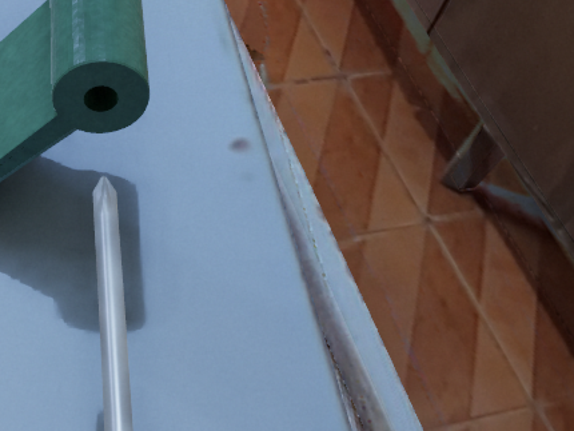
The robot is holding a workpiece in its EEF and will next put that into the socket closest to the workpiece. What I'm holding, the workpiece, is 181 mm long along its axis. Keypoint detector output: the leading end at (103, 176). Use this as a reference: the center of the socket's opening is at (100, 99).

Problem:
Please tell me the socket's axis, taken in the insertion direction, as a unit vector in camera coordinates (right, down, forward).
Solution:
[-0.04, -0.86, 0.51]
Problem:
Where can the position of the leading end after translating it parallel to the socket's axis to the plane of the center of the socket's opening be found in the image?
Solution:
(99, 93)
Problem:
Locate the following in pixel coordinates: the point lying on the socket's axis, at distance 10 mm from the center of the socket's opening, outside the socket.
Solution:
(102, 132)
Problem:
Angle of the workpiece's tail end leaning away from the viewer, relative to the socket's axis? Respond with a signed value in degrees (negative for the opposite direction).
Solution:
-5
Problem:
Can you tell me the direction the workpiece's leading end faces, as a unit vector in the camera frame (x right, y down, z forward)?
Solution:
[-0.04, -0.81, 0.59]
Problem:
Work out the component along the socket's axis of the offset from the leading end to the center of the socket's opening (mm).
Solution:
23.9 mm
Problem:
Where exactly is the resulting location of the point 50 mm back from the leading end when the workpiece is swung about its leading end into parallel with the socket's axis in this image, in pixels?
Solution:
(114, 387)
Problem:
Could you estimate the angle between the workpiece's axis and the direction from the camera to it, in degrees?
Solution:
43 degrees
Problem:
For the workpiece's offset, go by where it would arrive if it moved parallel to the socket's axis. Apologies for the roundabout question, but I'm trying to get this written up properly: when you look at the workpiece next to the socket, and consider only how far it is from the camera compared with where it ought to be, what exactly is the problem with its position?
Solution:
It's too close to the camera
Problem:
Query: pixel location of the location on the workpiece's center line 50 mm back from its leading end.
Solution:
(114, 373)
